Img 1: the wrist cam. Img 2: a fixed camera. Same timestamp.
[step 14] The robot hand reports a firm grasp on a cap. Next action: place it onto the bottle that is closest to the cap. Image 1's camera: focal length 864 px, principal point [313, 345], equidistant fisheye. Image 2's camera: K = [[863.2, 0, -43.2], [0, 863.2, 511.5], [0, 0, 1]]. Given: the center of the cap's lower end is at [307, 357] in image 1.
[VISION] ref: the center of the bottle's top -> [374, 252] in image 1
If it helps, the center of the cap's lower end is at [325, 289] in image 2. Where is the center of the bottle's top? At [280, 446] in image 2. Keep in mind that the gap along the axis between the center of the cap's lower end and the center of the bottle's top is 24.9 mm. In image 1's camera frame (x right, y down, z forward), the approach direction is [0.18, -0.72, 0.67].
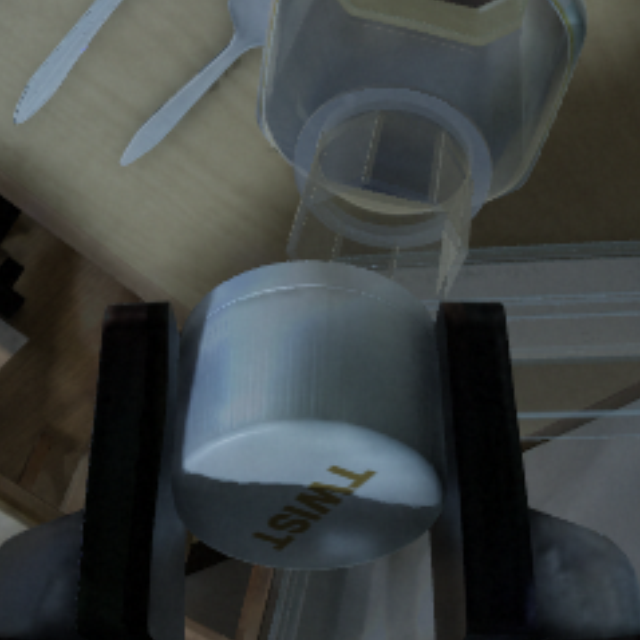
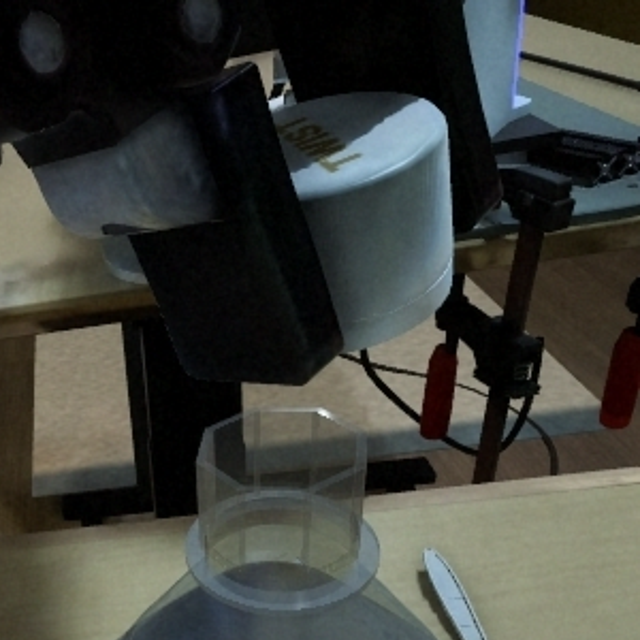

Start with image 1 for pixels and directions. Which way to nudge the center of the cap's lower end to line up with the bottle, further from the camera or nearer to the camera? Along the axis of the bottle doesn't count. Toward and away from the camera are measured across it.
further
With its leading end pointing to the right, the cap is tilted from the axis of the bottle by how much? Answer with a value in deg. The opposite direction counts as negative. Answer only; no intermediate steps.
-10
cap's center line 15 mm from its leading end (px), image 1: [306, 458]
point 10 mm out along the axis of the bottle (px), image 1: [365, 299]
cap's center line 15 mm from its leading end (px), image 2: [318, 190]
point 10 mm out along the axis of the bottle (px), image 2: [281, 391]
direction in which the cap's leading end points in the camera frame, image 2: [0.33, 0.71, 0.63]
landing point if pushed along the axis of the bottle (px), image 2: [318, 439]
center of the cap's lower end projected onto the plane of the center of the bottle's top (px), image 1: [340, 229]
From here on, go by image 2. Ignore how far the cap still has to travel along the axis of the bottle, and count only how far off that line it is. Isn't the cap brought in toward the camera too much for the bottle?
No
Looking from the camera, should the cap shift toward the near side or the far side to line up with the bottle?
Near side
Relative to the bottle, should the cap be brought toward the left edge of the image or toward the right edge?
It should be brought toward the left edge.
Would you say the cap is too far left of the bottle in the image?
No
